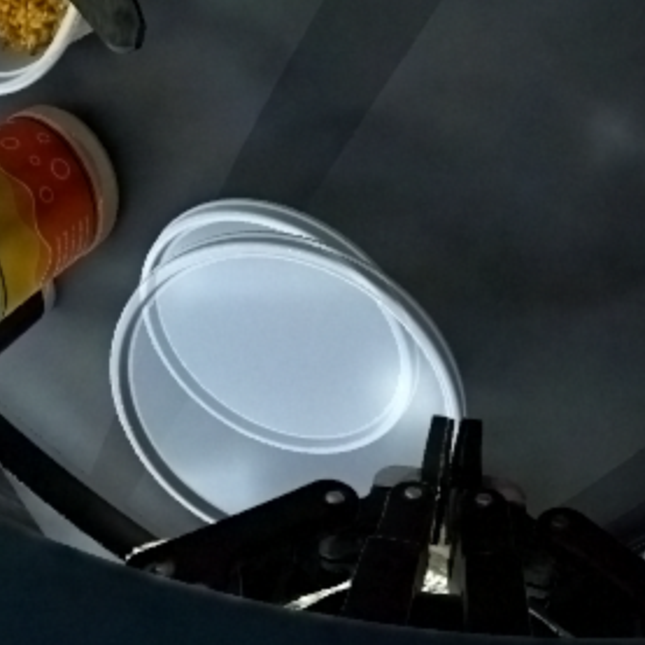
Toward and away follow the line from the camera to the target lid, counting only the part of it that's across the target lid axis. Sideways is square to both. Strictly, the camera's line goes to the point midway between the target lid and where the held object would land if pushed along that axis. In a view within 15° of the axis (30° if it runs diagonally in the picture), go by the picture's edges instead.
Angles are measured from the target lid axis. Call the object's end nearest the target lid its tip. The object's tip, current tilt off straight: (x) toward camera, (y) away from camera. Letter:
y
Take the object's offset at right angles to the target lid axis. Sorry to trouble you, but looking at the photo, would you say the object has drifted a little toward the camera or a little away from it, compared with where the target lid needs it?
toward
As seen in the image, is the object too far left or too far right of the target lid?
Too far right
